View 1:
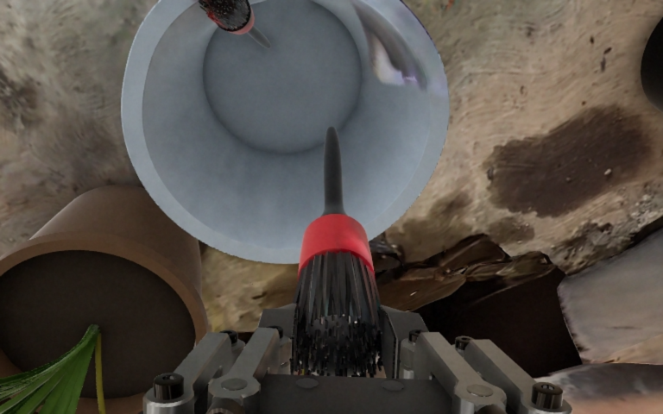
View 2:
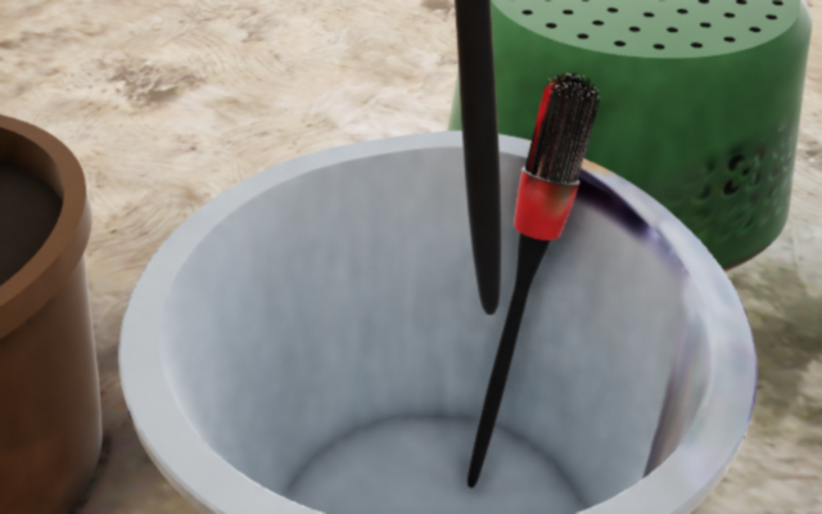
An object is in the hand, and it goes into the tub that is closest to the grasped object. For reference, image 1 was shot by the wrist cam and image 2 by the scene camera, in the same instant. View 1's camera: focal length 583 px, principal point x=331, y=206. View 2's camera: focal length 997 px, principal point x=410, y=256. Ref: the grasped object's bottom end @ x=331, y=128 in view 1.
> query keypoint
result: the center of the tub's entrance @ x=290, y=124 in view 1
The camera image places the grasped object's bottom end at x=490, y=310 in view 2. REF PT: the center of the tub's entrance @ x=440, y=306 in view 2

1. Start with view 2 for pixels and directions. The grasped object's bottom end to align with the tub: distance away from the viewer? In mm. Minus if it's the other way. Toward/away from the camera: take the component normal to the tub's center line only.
21.0

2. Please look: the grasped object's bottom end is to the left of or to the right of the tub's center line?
right

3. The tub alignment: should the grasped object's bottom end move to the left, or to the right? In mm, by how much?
left, 17.7 mm

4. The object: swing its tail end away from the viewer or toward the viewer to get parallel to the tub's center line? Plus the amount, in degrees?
toward, 3 degrees

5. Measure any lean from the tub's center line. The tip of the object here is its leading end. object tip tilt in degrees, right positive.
5

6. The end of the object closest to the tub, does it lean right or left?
It leans right.
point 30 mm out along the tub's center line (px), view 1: x=292, y=139
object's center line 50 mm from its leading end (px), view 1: x=332, y=159
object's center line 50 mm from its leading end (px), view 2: x=483, y=185
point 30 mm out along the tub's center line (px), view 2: x=441, y=242
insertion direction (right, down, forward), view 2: [0.00, 0.78, 0.62]
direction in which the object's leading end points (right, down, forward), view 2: [0.09, 0.81, 0.58]
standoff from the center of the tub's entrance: 17.5 mm
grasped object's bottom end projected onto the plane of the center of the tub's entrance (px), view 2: x=488, y=348
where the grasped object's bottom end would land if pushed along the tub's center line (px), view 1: x=328, y=120
